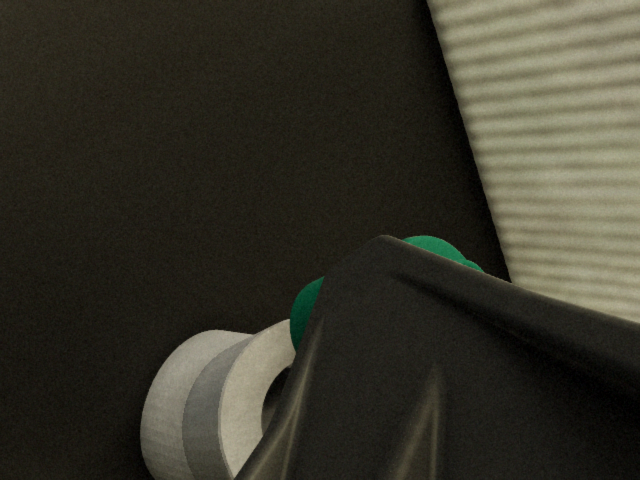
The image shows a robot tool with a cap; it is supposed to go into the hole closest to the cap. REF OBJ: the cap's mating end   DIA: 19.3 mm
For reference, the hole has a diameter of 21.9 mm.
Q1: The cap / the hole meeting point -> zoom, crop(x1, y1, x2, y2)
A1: crop(110, 100, 490, 480)
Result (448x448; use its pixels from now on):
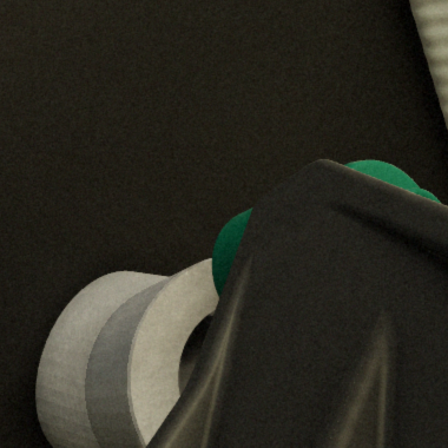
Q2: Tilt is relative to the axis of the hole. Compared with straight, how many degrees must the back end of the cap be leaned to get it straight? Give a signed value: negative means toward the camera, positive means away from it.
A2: -13°
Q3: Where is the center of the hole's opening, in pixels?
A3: (249, 376)
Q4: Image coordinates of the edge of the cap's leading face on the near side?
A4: (211, 282)
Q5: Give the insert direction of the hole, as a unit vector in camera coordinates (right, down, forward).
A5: [-0.39, 0.27, 0.88]
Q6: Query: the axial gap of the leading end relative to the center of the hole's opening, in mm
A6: 10 mm
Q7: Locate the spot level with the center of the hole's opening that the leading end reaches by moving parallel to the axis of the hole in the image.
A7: (232, 283)
